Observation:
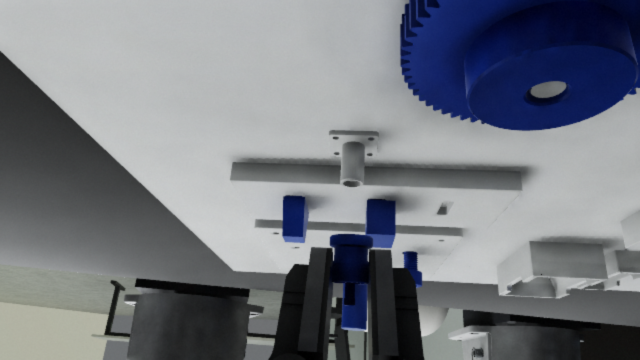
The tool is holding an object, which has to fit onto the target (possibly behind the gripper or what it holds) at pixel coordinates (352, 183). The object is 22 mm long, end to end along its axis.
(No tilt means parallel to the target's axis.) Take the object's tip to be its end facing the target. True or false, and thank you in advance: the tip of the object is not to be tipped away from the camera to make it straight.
False
